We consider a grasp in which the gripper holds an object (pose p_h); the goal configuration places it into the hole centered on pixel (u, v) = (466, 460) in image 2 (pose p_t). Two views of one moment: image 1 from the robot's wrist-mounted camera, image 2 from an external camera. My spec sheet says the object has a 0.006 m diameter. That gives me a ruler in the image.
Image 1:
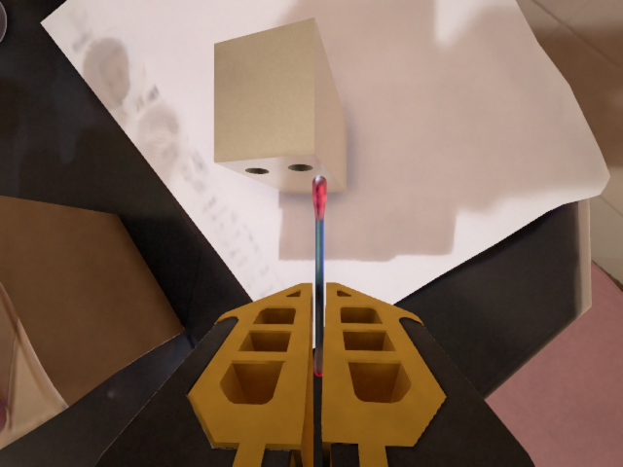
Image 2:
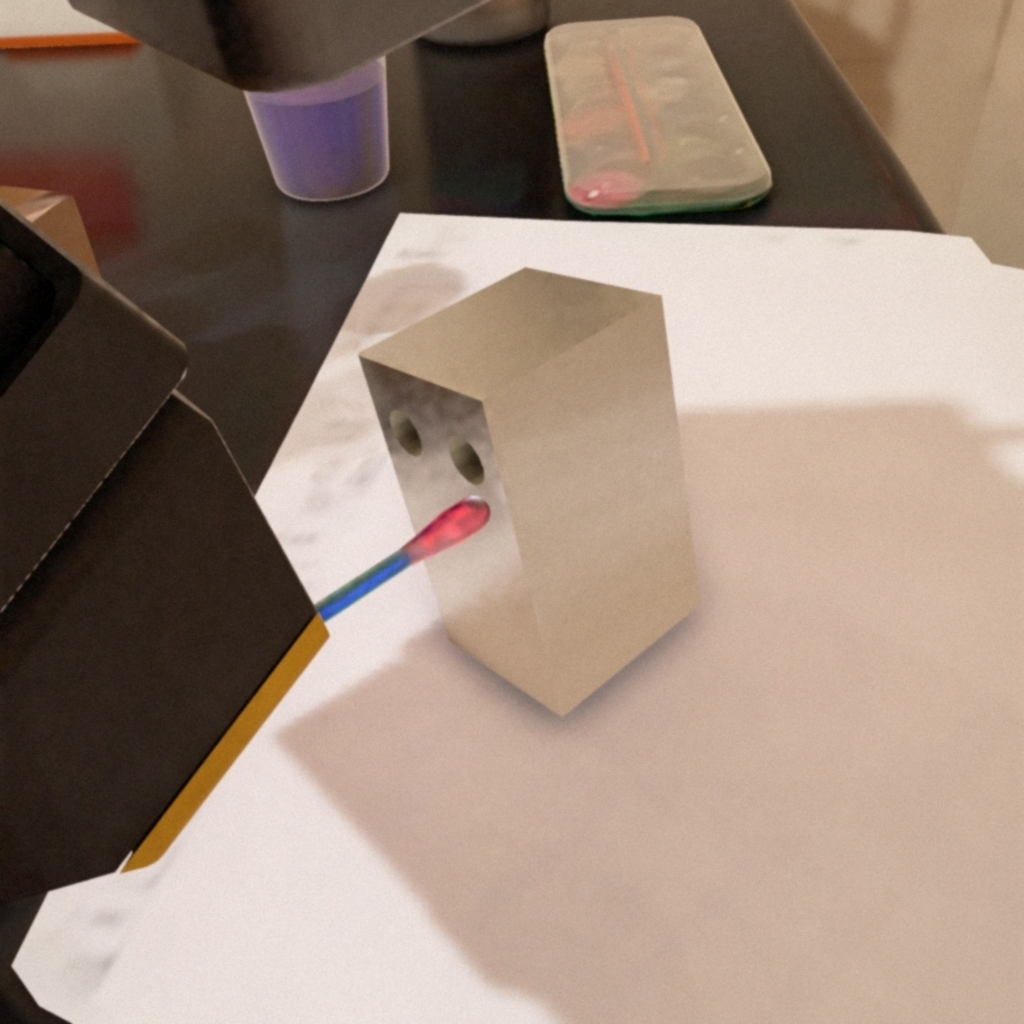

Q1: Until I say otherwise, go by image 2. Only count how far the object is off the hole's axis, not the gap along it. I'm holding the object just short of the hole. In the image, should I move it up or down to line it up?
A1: up
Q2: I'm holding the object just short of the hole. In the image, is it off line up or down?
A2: down
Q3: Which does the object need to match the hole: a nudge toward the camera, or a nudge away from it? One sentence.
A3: It needs a nudge away from the camera.
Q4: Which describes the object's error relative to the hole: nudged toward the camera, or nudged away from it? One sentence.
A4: It's nudged toward the camera.
